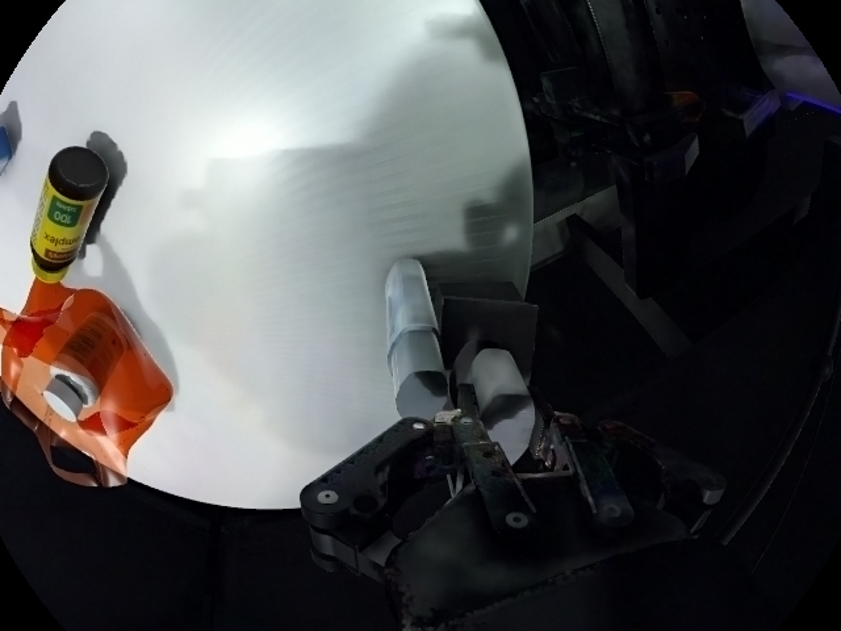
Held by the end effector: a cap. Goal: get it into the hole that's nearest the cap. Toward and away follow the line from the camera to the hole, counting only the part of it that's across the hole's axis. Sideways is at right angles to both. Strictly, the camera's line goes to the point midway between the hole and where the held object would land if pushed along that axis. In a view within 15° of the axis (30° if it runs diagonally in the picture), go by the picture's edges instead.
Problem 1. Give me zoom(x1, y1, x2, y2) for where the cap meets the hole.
zoom(420, 280, 590, 450)
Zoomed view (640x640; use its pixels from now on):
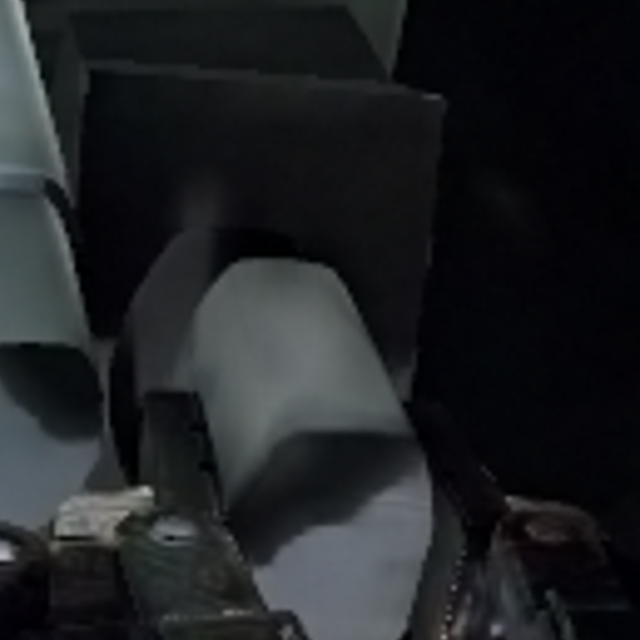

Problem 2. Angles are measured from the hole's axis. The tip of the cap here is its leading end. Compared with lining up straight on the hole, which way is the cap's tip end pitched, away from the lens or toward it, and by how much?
Toward the lens, 11°
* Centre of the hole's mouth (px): x=220, y=384
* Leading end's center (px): x=259, y=397
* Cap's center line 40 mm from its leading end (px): x=306, y=559
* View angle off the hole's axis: 20 degrees
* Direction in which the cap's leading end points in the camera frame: [0.03, -0.32, 0.95]
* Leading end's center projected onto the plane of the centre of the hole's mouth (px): x=247, y=372
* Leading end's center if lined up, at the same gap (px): x=231, y=410
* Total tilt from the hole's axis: 12 degrees
